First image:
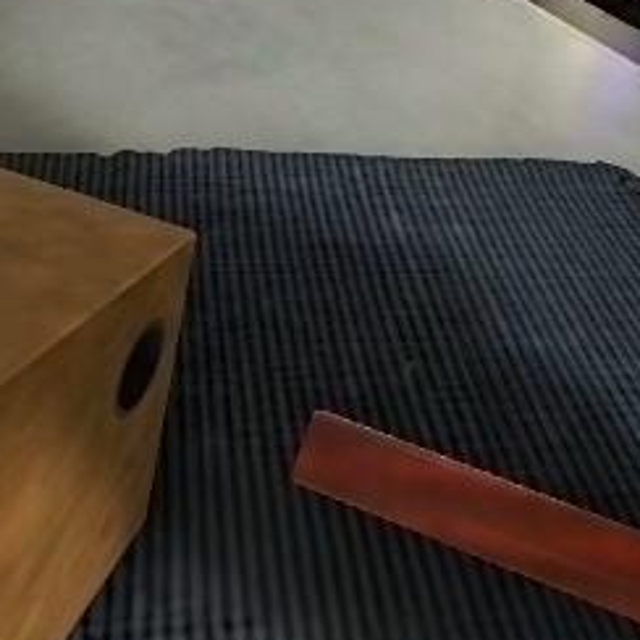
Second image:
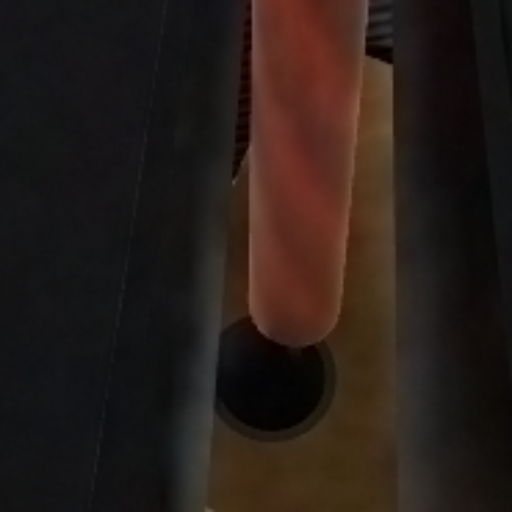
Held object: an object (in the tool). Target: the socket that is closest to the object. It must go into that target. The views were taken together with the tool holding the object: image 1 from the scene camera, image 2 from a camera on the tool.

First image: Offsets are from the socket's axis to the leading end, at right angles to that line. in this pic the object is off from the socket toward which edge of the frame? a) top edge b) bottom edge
b

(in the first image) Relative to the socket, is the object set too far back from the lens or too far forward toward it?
Too far forward toward the lens, 2 mm.
